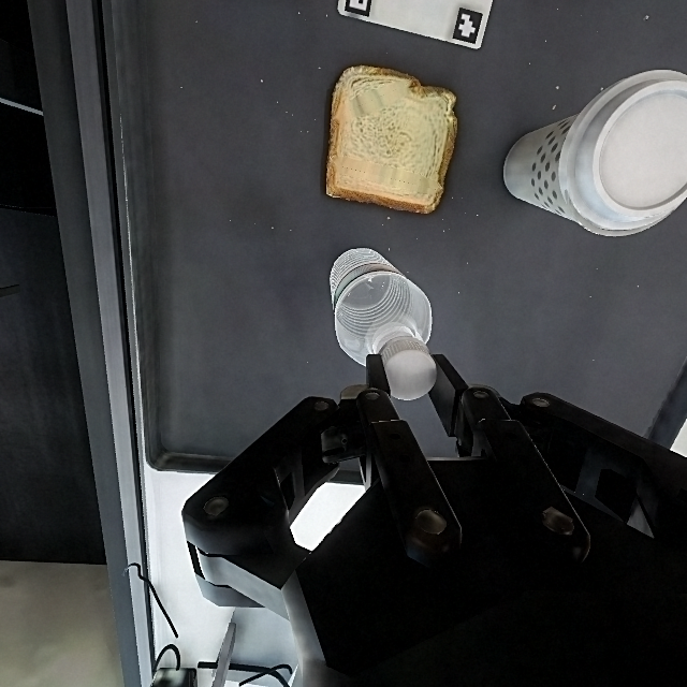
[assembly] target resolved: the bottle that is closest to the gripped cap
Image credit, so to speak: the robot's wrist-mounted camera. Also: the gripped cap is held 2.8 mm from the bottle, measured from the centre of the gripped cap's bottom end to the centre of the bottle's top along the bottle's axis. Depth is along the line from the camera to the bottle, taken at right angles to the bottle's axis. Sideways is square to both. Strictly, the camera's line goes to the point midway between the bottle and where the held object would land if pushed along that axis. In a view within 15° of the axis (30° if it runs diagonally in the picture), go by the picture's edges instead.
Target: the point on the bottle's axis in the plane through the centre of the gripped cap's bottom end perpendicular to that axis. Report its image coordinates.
(398, 354)
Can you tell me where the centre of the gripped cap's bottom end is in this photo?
(402, 361)
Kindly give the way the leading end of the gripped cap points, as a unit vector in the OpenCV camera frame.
[-0.03, -0.36, 0.93]
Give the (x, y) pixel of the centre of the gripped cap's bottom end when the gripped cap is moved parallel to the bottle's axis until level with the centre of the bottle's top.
(401, 359)
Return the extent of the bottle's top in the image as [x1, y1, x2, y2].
[375, 330, 419, 372]
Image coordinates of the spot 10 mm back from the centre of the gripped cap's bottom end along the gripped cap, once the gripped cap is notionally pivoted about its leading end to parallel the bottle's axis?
(407, 370)
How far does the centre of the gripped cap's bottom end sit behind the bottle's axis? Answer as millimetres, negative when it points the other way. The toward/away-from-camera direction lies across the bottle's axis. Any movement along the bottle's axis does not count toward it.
4.6
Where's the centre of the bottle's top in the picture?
(397, 351)
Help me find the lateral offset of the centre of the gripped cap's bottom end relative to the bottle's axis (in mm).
4.6 mm
